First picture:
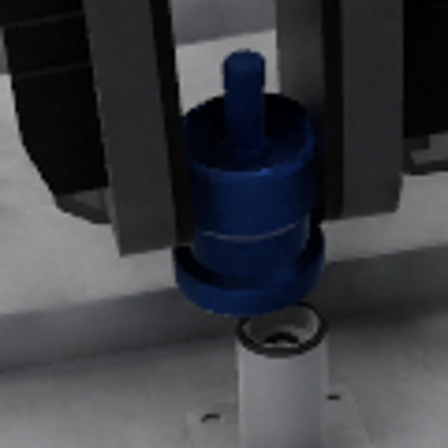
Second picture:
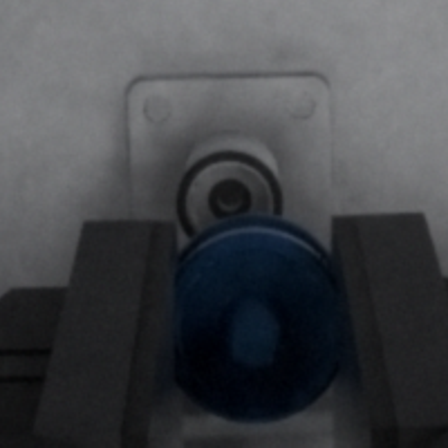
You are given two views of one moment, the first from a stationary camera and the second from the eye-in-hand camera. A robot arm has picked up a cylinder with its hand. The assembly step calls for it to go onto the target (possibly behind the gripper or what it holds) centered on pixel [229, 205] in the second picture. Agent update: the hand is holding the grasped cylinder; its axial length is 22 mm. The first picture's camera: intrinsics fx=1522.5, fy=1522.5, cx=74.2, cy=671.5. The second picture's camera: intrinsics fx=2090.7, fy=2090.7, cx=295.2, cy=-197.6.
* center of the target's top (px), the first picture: (281, 324)
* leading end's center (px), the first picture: (249, 270)
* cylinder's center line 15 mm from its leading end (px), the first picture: (246, 134)
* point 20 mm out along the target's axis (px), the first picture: (278, 128)
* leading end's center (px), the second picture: (252, 305)
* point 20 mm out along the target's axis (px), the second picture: (227, 244)
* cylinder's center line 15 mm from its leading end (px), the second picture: (253, 328)
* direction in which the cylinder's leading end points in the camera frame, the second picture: [-0.02, 0.13, 0.99]
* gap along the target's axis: 1.0 mm
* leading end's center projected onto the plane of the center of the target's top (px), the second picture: (252, 302)
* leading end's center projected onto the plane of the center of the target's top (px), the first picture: (249, 279)

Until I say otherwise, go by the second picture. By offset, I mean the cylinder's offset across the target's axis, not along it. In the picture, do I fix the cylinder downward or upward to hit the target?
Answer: Fix it upward in the picture.

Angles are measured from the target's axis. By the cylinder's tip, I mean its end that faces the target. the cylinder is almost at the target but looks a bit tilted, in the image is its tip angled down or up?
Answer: its tip is angled down.

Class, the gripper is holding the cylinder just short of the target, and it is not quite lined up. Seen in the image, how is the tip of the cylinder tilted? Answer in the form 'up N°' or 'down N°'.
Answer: down 4.1°

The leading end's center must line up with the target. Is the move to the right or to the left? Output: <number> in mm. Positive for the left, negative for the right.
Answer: 1.8

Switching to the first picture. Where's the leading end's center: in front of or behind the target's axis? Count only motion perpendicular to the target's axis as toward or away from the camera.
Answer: behind

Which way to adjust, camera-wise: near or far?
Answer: Near.
